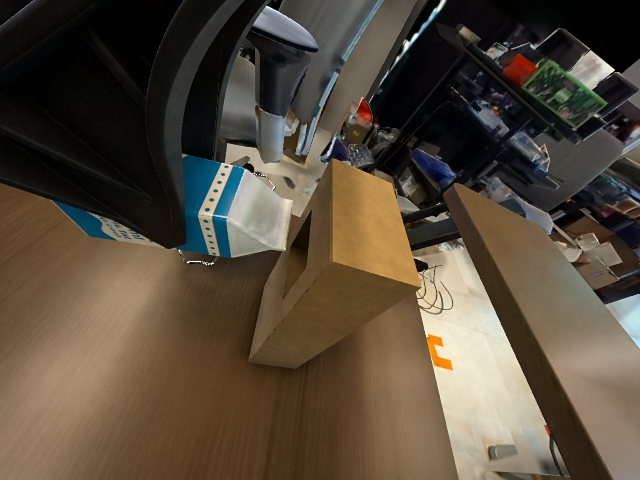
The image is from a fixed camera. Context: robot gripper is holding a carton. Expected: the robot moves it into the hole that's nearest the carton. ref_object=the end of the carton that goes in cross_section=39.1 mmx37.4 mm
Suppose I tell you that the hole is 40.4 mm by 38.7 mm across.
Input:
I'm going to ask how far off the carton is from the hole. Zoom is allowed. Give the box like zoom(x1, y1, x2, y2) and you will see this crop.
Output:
zoom(140, 80, 380, 320)
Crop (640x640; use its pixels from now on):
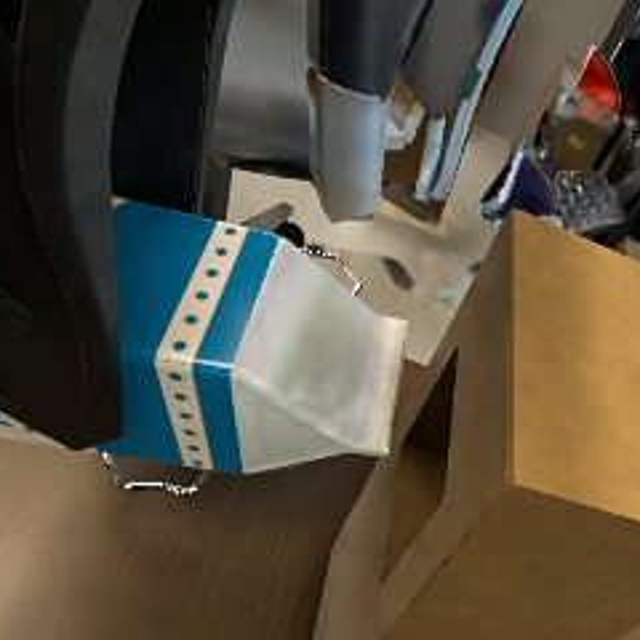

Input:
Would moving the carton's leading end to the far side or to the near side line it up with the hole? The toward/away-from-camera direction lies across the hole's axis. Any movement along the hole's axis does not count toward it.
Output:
Near side

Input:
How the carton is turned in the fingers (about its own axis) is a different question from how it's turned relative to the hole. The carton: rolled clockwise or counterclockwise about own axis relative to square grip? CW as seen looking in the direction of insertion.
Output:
Clockwise

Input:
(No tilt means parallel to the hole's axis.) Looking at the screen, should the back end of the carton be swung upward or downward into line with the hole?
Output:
upward

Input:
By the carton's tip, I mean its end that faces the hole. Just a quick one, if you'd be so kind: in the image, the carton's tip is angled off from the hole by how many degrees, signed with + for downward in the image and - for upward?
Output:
-7°

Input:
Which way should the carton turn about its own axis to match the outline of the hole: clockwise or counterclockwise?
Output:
Counterclockwise

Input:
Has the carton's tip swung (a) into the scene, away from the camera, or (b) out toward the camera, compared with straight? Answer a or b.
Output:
b
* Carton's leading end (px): [400, 385]
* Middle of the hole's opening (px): [418, 466]
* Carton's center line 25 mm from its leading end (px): [287, 363]
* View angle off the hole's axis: 78°
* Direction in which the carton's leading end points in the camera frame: [0.97, 0.18, 0.18]
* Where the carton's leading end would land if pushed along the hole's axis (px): [429, 394]
